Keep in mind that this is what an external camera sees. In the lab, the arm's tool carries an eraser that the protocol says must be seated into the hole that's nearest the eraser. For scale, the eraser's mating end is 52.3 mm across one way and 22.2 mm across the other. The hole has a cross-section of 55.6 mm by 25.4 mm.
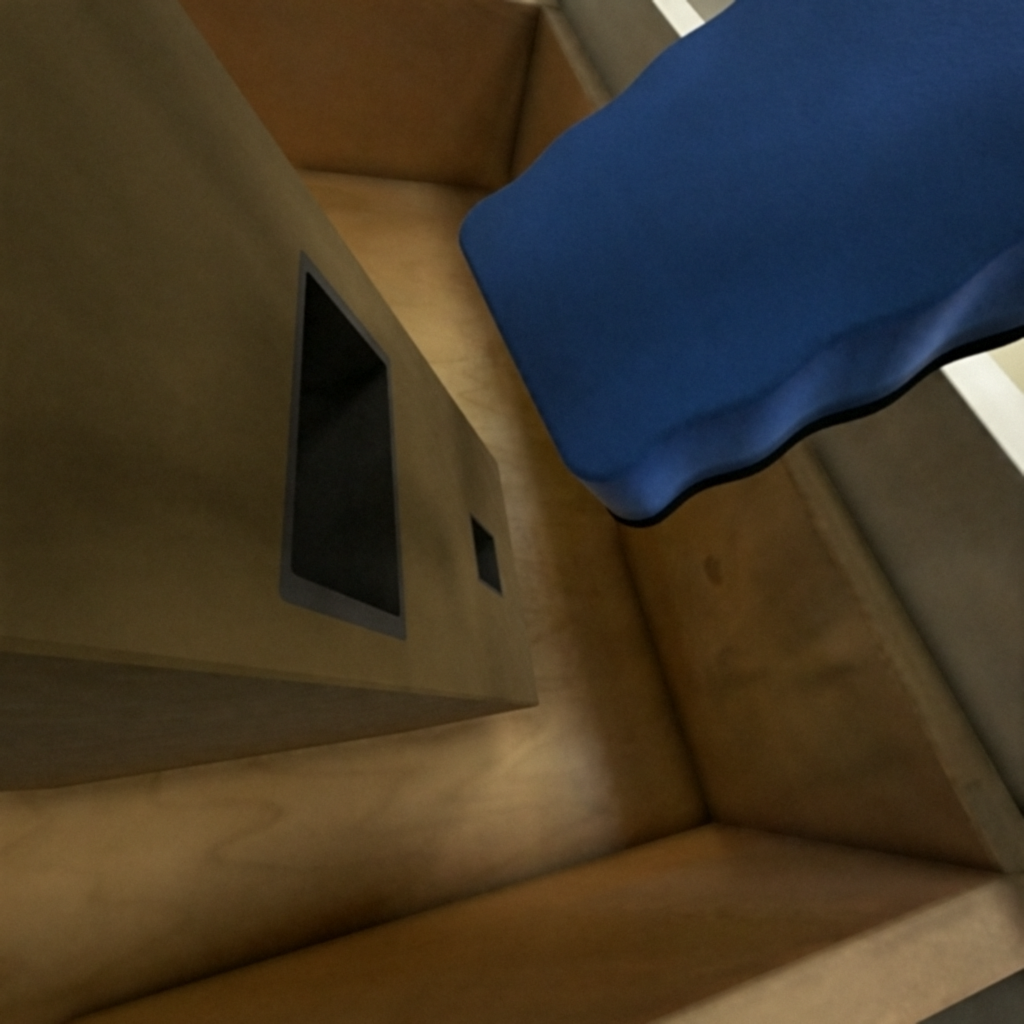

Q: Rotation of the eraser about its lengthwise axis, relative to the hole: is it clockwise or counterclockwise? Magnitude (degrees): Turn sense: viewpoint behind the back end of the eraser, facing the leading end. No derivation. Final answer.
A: 4° counterclockwise
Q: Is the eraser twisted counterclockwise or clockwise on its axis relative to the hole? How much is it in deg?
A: 4° counterclockwise
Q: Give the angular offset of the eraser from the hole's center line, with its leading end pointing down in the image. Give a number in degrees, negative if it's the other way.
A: +14
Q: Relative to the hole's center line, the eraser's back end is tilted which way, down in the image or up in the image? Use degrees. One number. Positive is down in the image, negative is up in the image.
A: -14
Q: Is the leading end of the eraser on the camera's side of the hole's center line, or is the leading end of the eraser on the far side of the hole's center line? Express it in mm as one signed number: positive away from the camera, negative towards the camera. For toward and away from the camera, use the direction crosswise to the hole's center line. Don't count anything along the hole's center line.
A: 0
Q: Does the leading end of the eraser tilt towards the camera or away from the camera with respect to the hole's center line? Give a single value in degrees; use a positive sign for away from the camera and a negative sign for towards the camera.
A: +2
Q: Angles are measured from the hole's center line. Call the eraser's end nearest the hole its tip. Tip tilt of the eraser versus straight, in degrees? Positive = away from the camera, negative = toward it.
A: +2°
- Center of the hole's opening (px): [352, 439]
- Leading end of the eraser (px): [531, 380]
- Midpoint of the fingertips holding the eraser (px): [1011, 77]
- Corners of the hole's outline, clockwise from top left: [306, 267], [386, 365], [400, 617], [289, 576]
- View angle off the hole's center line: 63°
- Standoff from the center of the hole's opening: 31 mm
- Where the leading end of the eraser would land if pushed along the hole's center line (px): [354, 442]
